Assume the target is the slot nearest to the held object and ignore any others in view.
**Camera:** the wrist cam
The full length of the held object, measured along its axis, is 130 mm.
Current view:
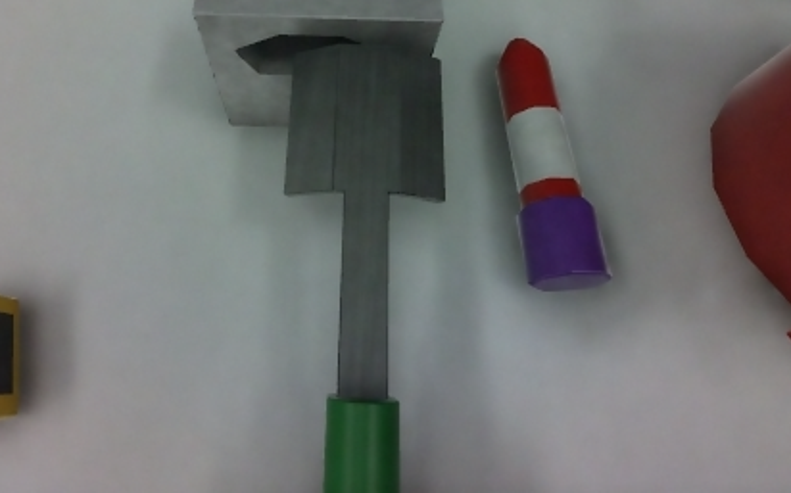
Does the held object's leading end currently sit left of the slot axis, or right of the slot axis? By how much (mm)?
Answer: Right, 14.3 mm

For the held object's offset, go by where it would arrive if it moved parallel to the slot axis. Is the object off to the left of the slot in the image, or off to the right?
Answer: It's off to the right.

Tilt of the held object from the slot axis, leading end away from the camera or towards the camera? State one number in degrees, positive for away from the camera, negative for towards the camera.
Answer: -7

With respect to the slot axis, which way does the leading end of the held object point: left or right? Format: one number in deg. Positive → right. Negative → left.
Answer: 1
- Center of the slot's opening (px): (312, 56)
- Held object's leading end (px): (366, 59)
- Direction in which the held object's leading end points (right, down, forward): [0.04, -0.95, 0.30]
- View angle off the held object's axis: 57°
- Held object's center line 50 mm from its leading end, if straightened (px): (368, 244)
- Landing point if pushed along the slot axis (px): (366, 55)
